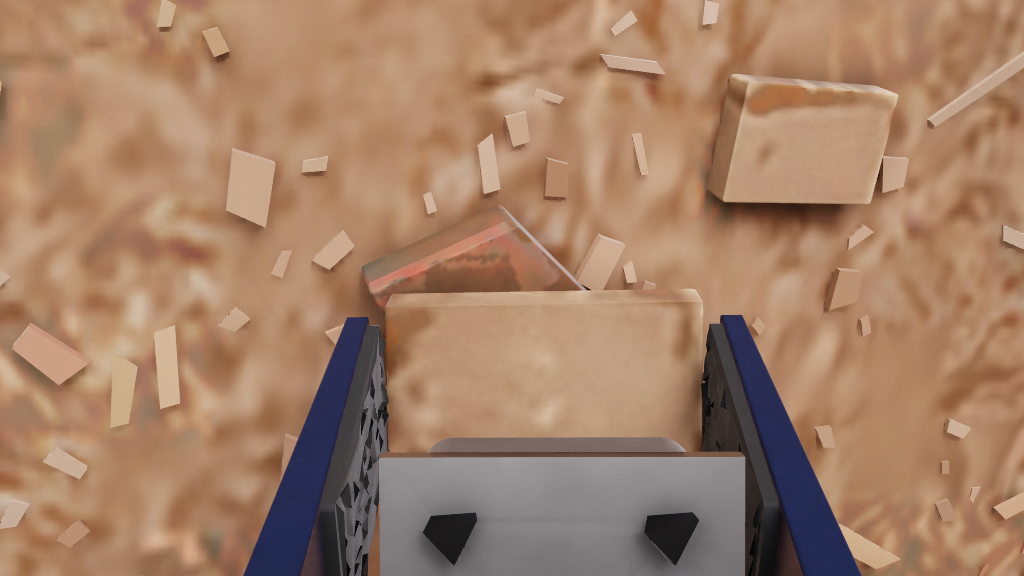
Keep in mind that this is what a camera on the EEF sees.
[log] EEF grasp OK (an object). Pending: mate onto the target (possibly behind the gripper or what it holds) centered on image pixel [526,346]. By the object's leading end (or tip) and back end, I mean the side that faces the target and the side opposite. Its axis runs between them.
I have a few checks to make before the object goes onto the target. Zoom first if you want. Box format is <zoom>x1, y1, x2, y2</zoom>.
<zoom>340, 16, 900, 576</zoom>
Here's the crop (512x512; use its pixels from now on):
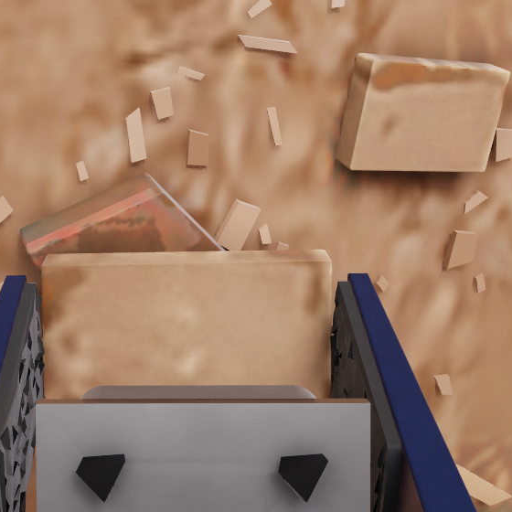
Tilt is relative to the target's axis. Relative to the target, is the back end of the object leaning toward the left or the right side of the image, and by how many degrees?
Toward the left side, 15 degrees
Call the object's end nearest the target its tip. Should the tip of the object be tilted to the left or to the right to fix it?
The tip should be tilted to the left.
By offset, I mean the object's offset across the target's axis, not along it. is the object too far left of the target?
yes
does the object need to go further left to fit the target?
no
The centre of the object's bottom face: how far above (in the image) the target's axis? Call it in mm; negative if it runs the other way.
-0.6
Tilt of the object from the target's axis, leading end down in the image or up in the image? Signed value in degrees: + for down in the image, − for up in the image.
7
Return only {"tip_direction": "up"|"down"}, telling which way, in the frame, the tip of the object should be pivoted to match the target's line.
{"tip_direction": "up"}
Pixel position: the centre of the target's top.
(170, 302)
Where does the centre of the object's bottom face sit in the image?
(185, 335)
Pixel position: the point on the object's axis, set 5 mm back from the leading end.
(186, 343)
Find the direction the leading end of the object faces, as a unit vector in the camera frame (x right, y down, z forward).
[0.01, -0.25, 0.97]
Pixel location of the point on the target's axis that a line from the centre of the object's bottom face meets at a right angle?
(189, 332)
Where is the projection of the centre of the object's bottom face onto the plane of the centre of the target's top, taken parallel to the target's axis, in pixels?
(167, 305)
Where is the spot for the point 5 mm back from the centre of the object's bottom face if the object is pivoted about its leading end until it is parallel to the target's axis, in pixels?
(193, 346)
